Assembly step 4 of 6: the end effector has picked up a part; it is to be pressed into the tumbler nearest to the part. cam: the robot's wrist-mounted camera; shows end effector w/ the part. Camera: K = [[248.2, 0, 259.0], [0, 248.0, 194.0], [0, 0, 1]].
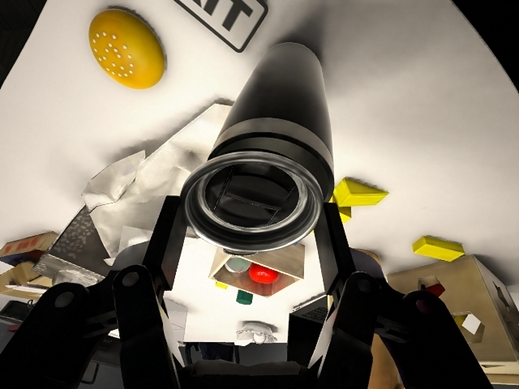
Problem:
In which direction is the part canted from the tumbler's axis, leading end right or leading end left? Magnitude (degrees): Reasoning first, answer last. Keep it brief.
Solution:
Leading end at (252, 197)
10 mm back along its center line: (251, 211)
If it were straight, that would be at (248, 212)
The difference has a component of 3.0 px right
At about 1.99 px/mm, that's 3.0 / 1.99 = 1.5 mm
Its rear end leans asin(1.5 / 10) = 9° that way, so its leading end points left
Answer: Left, 9°
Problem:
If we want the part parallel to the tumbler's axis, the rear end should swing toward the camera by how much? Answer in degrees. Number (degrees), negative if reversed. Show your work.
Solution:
If it were straight, the part would be seen about 50° from end-on
It's seen about 46° from end-on
Its rear end leans 50 - 46 = 4° toward the camera, so its leading end points away from the camera
Answer: -4
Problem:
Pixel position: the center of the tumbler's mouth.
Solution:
(267, 186)
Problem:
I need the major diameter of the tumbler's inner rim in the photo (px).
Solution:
119 px
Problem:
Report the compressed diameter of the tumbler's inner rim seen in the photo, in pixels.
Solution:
82 px
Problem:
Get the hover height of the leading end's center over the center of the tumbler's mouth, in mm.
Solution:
9.3 mm
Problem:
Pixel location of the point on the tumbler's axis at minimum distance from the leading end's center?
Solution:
(265, 199)
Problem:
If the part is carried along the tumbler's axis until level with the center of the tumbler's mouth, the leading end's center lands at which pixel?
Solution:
(255, 184)
